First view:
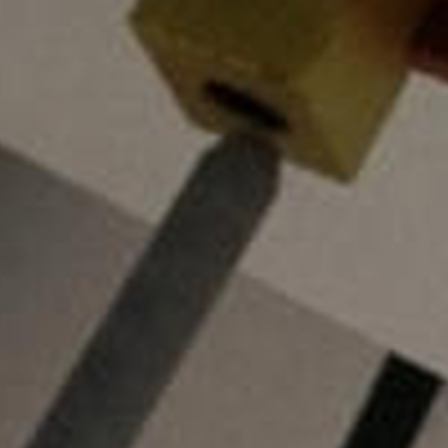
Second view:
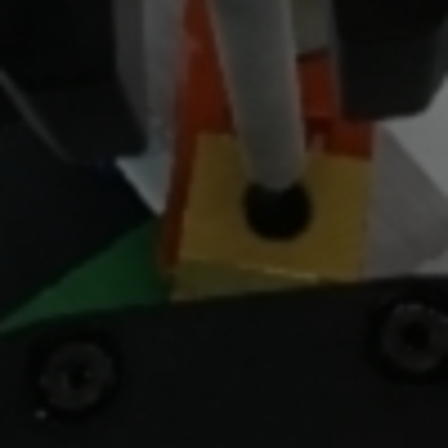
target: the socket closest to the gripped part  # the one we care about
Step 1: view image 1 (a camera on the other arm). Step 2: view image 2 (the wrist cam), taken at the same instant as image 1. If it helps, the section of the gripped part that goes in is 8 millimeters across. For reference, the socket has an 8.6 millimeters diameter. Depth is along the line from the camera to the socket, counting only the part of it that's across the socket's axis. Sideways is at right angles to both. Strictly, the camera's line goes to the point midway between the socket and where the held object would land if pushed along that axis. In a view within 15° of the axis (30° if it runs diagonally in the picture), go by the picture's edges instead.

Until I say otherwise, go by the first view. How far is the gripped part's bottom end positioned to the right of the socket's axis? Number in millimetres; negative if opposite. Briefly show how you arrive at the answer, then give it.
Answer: Leading end at [257, 144], socket at [243, 107]
Gap along the axis ≈ 3.5 mm
Pushed straight in, it lands at [273, 115]
Its miss has a component of 30.5 px to the right
Scale that way ≈ 10.84 px/mm
Offset = 30.5 / 10.84 = 2.8 mm
So: 2.8

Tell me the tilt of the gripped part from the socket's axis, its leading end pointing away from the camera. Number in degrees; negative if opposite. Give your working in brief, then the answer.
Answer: If it were straight, the gripped part would be seen about 73° from end-on
It's seen about 61° from end-on
Its back end leans 73 - 61 = 12° nearer to the camera, so its leading end points further from the camera
So: 12

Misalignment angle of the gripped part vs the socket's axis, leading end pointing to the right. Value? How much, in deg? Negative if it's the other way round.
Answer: 2

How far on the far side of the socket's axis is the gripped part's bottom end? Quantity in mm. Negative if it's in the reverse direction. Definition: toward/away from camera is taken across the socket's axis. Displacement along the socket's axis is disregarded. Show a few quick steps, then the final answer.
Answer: The first view: leading end at [257, 144], socket at [243, 107]
The second view: leading end at [277, 173], socket at [277, 207]
Let g be the gap along the axis, d the offset away from the first view's camera, and s the offset to the right in the first view
s ≈ 2.8 mm
In the first view it looks 2.7 mm out along the axis: 0.95 g + 0.31 d = 2.7
In the second view it looks -1.6 mm across the axis (right is positive): 0.98 d + 0.19 s = -1.6
Solving: g = 3.6 mm, d = -2.2 mm
So: -2.2
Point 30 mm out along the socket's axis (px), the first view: [104, 364]
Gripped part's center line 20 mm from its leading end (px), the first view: [166, 299]
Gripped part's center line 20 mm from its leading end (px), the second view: [264, 97]
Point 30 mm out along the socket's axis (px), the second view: [312, 113]
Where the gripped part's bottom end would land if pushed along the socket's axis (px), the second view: [274, 182]

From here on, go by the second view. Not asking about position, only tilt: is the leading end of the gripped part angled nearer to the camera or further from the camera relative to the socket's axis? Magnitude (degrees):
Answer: 0°

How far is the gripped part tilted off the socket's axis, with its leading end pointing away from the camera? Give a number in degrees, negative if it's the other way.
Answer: 0
